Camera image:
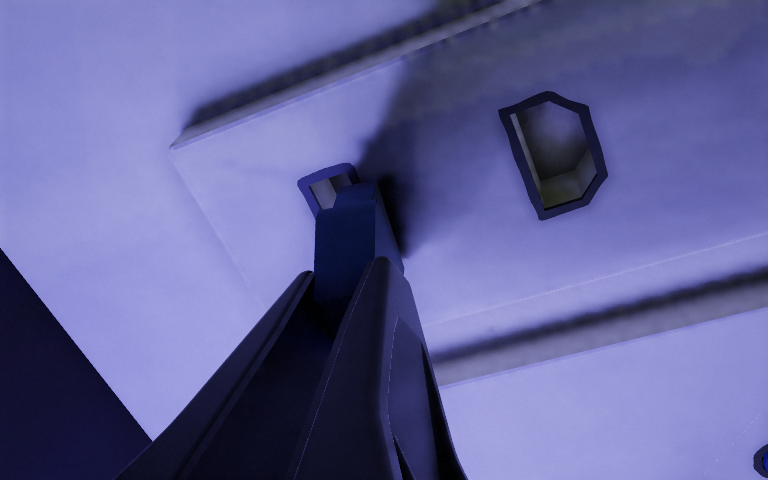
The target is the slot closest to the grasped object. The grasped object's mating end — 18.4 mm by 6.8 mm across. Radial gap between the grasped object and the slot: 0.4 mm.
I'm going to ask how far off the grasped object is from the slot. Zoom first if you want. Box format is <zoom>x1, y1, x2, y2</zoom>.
<zoom>240, 120, 460, 340</zoom>
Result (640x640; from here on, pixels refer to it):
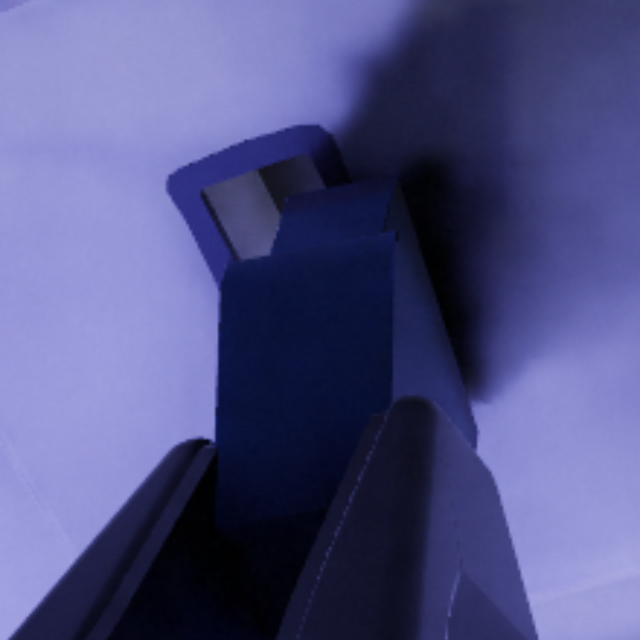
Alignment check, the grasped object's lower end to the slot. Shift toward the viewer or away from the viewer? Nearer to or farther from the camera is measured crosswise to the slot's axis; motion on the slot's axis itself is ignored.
away
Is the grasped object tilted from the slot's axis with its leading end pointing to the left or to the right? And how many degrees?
left, 1 deg
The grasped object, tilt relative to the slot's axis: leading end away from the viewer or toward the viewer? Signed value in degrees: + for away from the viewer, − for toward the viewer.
-1
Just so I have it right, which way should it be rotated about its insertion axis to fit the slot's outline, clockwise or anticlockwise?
Anticlockwise
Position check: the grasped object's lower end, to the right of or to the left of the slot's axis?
right
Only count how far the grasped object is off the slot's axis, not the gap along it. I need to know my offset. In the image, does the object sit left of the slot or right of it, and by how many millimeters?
Right of it, 4 mm
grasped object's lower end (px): [385, 318]
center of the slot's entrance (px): [320, 304]
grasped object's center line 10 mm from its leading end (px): [364, 413]
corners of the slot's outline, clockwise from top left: [194, 189], [308, 149], [439, 413], [330, 446]
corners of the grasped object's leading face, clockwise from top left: [286, 196], [396, 173], [479, 433], [375, 451]
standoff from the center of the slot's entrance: 2 mm
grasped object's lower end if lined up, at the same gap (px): [314, 323]
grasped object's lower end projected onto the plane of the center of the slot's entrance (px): [390, 299]
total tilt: 1 deg
